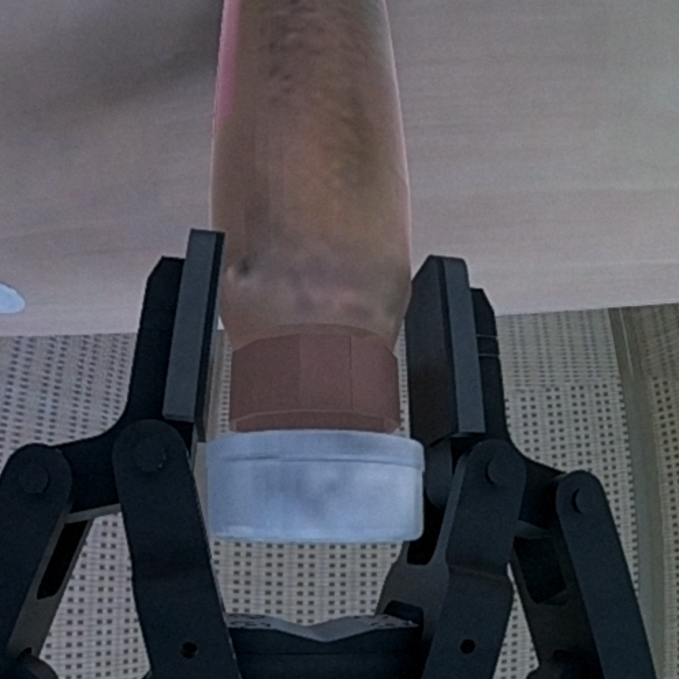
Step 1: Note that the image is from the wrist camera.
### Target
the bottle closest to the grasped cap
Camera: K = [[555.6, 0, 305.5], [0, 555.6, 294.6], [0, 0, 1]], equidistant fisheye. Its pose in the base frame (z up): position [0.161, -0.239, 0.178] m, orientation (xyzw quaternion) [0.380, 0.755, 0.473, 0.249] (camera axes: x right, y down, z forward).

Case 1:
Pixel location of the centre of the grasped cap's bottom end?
(314, 450)
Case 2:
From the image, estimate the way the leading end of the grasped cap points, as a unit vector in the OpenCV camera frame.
[0.01, -0.90, 0.43]
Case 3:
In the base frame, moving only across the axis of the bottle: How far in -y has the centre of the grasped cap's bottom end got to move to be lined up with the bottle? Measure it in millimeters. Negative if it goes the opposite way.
-3.2
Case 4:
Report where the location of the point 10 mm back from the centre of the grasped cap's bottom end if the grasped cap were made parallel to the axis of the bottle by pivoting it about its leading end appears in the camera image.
(313, 502)
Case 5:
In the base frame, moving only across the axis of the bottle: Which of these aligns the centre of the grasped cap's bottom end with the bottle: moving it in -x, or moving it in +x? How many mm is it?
4.8 mm +x
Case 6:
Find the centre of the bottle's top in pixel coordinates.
(313, 430)
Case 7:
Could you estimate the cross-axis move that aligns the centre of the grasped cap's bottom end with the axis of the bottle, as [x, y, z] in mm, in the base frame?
[4.8, 3.2, 0.0]
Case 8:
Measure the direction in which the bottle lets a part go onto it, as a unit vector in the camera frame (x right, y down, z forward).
[0.02, -0.90, 0.43]
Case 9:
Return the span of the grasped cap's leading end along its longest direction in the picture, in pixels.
217
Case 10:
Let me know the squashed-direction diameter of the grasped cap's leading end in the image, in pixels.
37
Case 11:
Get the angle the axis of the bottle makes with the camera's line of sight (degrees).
79
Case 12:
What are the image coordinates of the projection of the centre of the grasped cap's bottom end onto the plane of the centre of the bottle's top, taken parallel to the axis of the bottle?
(314, 424)
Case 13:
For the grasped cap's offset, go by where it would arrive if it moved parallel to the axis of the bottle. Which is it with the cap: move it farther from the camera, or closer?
Move it farther from the camera, 5.7 mm.
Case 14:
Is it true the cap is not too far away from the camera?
Yes
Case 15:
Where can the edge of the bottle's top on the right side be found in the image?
(400, 429)
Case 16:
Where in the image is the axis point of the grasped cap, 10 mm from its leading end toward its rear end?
(314, 502)
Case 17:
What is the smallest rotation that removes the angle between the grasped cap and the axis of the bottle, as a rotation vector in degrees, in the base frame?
[0, 0, 0]
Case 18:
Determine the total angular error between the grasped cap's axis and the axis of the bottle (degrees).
0
